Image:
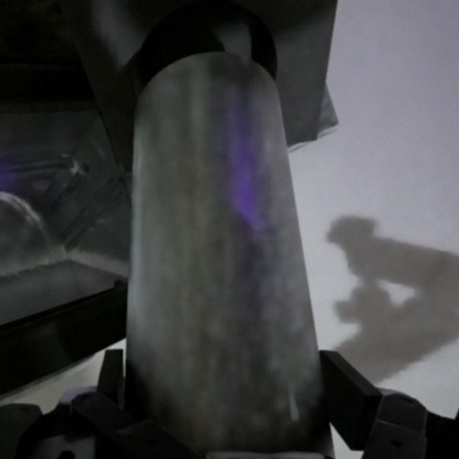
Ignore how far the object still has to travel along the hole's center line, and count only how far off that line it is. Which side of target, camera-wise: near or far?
Far.

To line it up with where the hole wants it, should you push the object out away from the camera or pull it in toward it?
Pull in

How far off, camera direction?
2.9 mm too far from the camera.

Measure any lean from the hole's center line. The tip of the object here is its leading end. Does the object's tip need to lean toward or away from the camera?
It needs to lean away from the camera.

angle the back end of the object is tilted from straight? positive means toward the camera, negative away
-9°

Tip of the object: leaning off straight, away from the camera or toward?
Toward
